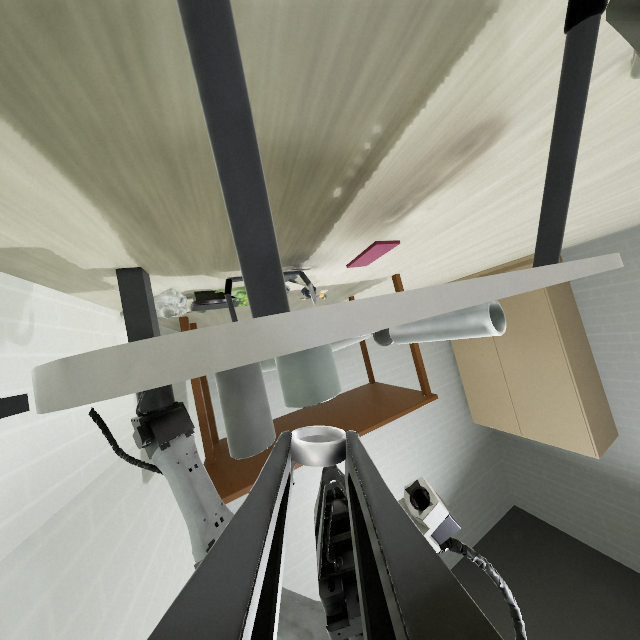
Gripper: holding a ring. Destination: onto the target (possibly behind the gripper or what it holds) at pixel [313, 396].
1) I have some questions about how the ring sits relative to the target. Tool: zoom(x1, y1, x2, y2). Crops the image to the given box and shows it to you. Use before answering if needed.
zoom(250, 370, 370, 490)
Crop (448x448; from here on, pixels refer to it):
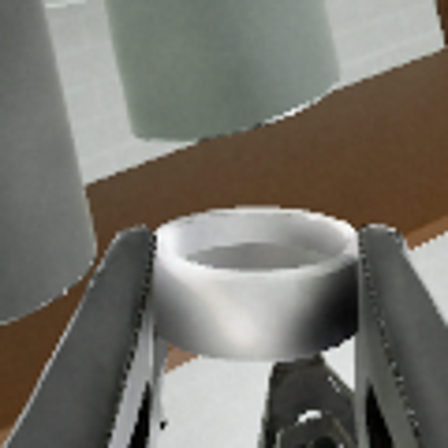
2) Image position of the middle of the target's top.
(237, 97)
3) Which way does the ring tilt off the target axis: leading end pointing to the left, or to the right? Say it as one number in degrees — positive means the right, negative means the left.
14.0
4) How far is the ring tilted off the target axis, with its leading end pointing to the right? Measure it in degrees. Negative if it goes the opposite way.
14.0
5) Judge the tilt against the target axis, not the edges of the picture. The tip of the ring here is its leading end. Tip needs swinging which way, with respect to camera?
Toward the camera.
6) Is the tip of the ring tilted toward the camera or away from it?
away
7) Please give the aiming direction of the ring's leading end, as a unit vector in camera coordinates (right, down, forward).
[0.00, -0.98, 0.22]
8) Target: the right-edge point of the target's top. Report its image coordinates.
(341, 68)
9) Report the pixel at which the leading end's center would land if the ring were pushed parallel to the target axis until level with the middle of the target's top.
(224, 95)
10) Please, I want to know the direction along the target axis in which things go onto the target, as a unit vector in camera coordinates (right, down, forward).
[-0.23, -0.97, 0.07]
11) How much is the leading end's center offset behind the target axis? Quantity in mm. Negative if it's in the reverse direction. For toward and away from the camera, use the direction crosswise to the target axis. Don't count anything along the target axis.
2.3
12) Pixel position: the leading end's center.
(256, 237)
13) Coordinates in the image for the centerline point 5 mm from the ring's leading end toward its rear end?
(256, 283)
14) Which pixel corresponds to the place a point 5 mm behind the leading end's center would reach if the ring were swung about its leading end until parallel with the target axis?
(266, 279)
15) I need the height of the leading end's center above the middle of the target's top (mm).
17.4 mm
